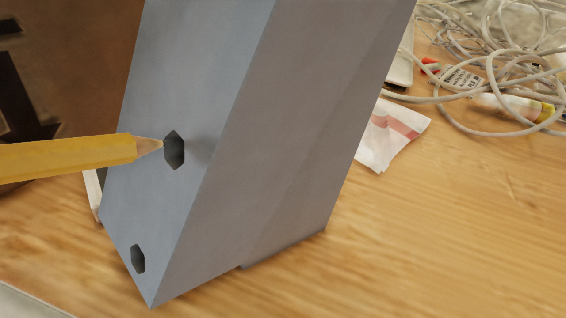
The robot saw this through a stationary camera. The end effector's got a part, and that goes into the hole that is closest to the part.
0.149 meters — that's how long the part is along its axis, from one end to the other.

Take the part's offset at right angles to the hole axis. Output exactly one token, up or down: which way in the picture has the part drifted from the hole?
up
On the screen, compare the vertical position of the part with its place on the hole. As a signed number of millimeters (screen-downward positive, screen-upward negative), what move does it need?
+2.4 mm
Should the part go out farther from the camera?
Yes
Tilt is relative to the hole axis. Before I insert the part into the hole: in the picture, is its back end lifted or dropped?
Dropped
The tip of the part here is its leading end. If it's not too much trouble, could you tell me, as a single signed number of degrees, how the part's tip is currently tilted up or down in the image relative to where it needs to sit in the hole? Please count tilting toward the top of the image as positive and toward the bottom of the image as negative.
+3°
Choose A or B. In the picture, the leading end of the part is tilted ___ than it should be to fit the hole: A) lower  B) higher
B
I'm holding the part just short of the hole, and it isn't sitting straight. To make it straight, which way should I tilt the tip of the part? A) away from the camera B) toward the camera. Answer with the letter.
A
